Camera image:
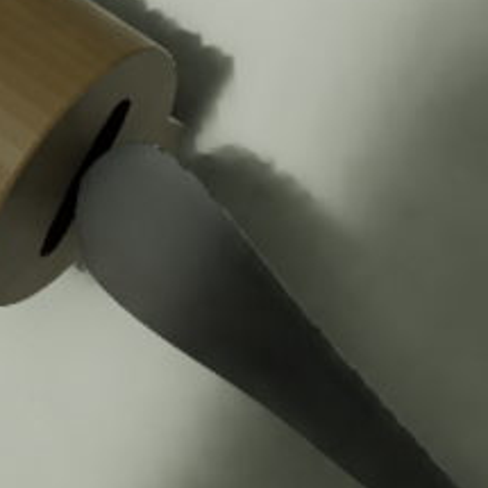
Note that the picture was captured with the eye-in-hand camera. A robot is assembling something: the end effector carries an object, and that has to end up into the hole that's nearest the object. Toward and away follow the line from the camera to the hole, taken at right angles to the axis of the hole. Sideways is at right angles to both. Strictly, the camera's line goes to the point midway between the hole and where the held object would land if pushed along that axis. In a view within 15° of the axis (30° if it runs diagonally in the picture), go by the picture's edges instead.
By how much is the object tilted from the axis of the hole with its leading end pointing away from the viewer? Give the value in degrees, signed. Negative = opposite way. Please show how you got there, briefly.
If it were straight, the object would be seen about 70° from end-on
It's seen about 53° from end-on
Its rear end leans 70 - 53 = 17° toward the viewer, so its leading end points away from the viewer
Answer: 17
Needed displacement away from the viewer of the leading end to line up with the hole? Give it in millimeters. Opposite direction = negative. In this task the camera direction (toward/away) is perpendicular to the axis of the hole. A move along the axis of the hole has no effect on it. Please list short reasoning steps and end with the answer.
Leading end at (87, 177), hole at (84, 179)
Gap along the axis ≈ 0.3 mm
Pushed straight in, it lands at (85, 176)
Its miss has a component of 0.5 px toward the viewer
Scale that way ≈ 2.34 px/mm
Offset = 0.5 / 2.34 = 0.2 mm
Answer: 0.2
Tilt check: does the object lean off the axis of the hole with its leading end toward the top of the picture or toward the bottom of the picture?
Up
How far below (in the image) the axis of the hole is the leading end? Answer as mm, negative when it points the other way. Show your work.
Leading end at (87, 177), hole at (84, 179)
Gap along the axis ≈ 0.3 mm
Pushed straight in, it lands at (85, 176)
Its miss has a component of 2.7 px toward the top of the picture
Scale that way ≈ 6.95 px/mm
Offset = 2.7 / 6.95 = 0.4 mm
Answer: -0.4
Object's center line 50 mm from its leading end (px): (323, 394)
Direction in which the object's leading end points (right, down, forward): [-0.65, -0.44, 0.62]
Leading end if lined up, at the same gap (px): (85, 180)
